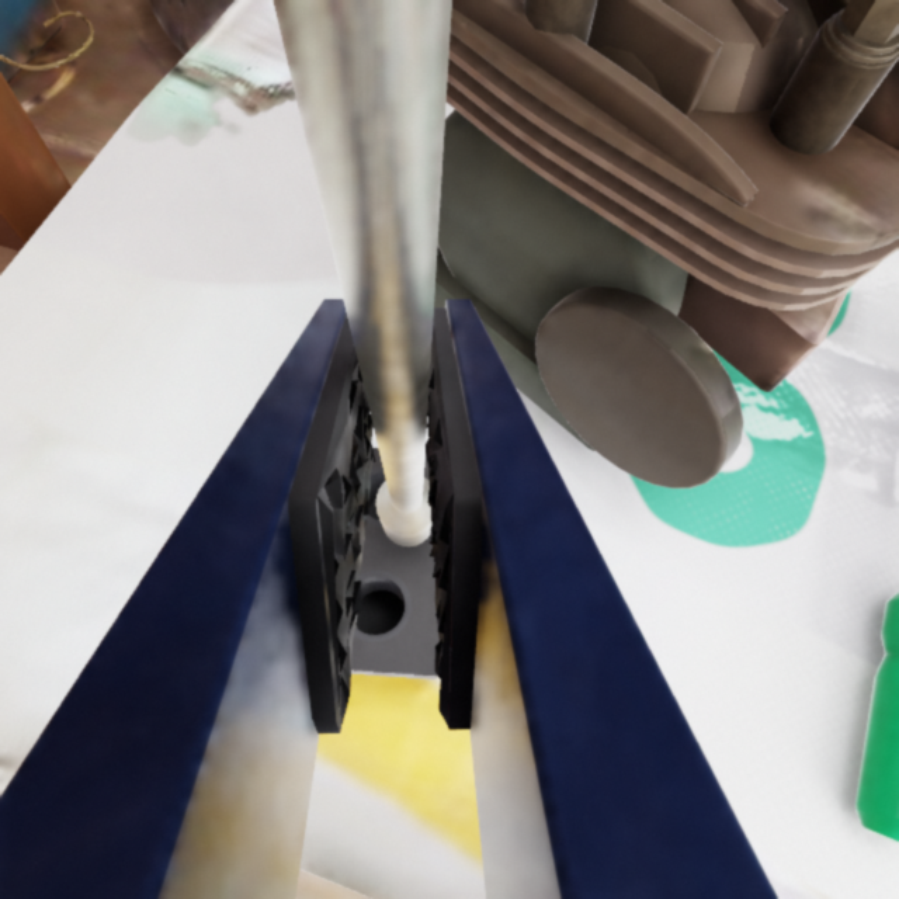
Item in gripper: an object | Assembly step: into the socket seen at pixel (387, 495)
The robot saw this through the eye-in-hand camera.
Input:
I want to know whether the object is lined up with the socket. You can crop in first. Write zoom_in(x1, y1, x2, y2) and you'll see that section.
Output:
zoom_in(310, 430, 490, 610)
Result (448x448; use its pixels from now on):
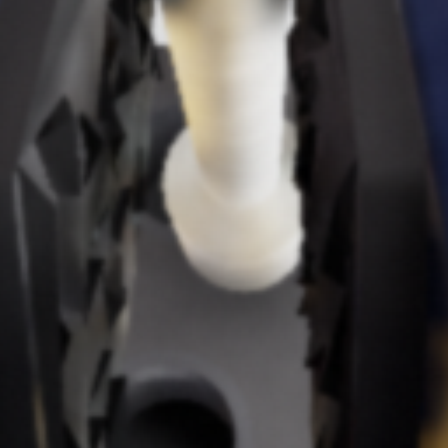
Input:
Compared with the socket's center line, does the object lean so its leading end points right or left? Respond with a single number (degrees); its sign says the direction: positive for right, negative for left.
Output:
1
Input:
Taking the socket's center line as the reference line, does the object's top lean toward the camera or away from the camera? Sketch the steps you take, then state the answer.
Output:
If it were straight, the object would be seen about 15° from end-on
It's seen about 8° from end-on
Its top leans 15 - 8 = 7° toward the camera, so its leading end points away from the camera
=> Toward
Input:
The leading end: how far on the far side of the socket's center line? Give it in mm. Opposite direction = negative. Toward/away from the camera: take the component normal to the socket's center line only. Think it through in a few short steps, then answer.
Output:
Leading end at (244, 227), socket at (192, 164)
Gap along the axis ≈ 6.4 mm
Pushed straight in, it lands at (245, 239)
Its miss has a component of 81.2 px toward the camera
Scale that way ≈ 7.11 px/mm
Offset = 81.2 / 7.11 = 11.4 mm
=> -11.4
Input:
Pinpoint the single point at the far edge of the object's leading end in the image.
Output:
(237, 163)
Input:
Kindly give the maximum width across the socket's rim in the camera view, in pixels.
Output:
135 px
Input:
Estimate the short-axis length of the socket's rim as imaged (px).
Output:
125 px
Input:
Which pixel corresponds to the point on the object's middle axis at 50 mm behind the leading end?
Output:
(232, 157)
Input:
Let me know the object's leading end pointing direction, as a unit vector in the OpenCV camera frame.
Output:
[-0.04, 0.25, 0.97]
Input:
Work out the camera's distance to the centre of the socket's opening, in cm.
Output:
21.0 cm
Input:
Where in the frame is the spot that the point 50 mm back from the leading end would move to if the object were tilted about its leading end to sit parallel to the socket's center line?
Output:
(237, 93)
